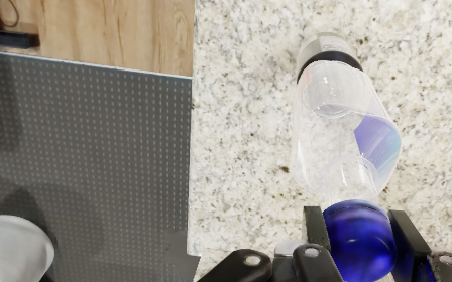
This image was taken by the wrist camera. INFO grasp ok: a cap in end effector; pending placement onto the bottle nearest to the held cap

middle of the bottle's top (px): (353, 202)
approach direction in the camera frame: [0.07, -0.44, 0.90]
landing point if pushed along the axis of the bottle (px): (344, 183)
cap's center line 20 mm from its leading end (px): (359, 265)

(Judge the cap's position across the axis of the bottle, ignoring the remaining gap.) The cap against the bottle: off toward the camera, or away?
toward the camera

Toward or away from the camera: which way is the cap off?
Toward the camera
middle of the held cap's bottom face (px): (352, 225)
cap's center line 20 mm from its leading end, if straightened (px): (358, 259)

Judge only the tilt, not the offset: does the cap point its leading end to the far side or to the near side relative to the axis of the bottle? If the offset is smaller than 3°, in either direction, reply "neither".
near side

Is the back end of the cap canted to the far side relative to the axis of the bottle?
yes

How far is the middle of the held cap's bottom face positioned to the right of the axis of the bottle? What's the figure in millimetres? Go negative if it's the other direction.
-2.6

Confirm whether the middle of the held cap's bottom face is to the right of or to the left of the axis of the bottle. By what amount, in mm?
left, 2.6 mm
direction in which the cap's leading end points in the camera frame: [0.04, -0.57, 0.82]
